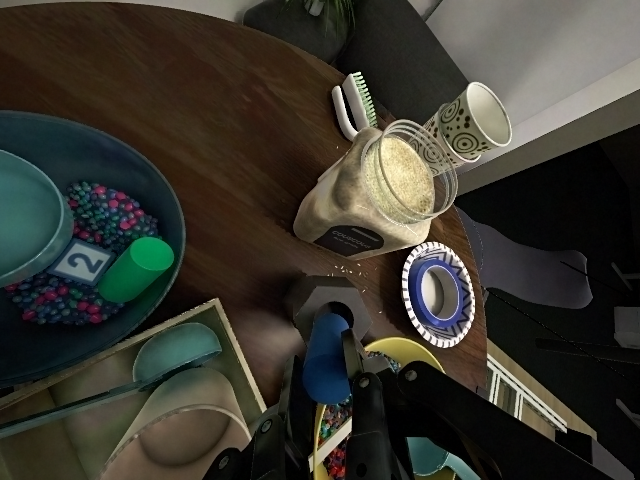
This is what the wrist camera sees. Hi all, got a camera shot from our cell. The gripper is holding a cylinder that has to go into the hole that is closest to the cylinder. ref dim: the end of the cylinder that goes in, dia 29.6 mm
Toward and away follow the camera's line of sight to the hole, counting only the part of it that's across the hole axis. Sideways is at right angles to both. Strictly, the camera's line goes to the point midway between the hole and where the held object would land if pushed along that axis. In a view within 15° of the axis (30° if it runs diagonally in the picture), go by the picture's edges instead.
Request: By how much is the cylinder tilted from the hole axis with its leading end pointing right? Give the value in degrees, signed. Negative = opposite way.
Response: 10

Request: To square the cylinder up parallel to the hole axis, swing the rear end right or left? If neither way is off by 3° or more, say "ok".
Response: right

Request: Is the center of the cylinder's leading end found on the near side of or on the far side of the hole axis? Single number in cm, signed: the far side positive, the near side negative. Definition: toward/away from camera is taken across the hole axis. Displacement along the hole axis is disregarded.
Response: 0.3

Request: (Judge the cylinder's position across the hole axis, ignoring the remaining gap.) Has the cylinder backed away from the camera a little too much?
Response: Yes

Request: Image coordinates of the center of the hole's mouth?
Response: (333, 321)

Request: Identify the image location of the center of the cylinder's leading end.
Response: (331, 330)

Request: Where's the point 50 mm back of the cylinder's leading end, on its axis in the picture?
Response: (328, 369)

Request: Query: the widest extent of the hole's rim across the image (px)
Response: 42 px

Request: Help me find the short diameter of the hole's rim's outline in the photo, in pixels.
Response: 39 px

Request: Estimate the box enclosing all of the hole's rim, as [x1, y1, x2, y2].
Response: [313, 301, 353, 341]

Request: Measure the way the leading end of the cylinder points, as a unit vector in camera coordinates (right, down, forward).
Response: [0.08, -0.06, 0.99]

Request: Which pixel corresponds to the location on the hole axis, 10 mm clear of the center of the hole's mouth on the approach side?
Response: (335, 326)

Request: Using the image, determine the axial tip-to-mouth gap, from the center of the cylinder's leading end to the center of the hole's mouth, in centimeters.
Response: 0.7 cm

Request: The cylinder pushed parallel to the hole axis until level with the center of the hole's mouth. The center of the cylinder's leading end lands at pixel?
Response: (329, 326)
